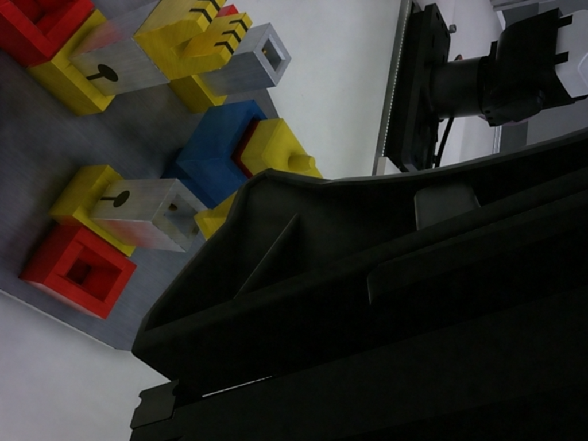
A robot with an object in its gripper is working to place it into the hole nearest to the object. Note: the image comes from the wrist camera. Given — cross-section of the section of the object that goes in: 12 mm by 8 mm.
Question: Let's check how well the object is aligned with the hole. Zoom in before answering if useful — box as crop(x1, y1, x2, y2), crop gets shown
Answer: crop(160, 170, 270, 280)
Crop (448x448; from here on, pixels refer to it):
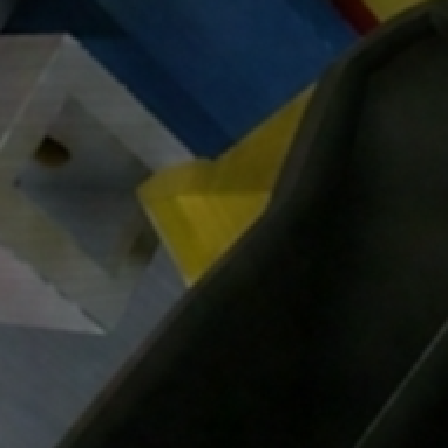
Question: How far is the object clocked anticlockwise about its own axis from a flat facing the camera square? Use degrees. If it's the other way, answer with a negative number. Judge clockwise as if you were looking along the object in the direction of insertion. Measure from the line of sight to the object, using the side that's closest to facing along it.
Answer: +35.7
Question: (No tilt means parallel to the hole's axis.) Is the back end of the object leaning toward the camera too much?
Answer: Yes
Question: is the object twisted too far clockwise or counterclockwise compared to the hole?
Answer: clockwise
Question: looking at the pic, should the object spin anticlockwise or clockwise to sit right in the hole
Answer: anticlockwise
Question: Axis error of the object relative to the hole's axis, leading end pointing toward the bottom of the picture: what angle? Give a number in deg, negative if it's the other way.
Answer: +1.0
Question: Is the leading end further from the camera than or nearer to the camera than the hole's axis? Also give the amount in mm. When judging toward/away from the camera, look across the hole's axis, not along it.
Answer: Further, 8.2 mm
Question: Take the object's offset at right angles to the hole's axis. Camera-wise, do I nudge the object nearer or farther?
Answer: nearer
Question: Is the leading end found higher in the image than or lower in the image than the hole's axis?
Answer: Lower
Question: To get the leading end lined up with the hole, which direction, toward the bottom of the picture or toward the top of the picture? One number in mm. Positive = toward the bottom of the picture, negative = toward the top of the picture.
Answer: -3.8
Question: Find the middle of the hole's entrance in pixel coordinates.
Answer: x=90, y=186
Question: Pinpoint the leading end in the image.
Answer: x=175, y=228
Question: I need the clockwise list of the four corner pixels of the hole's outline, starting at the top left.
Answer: x=68, y=98, x=160, y=185, x=112, y=271, x=15, y=187
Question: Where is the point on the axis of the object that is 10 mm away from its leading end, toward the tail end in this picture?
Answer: x=237, y=230
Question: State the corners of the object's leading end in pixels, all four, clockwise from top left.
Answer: x=128, y=193, x=167, y=163, x=220, y=262, x=183, y=293
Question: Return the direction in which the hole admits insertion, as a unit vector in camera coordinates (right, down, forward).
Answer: [-0.80, -0.03, 0.59]
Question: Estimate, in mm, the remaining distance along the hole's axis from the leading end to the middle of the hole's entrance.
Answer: 3.3 mm
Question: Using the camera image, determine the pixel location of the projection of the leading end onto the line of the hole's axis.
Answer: x=113, y=187
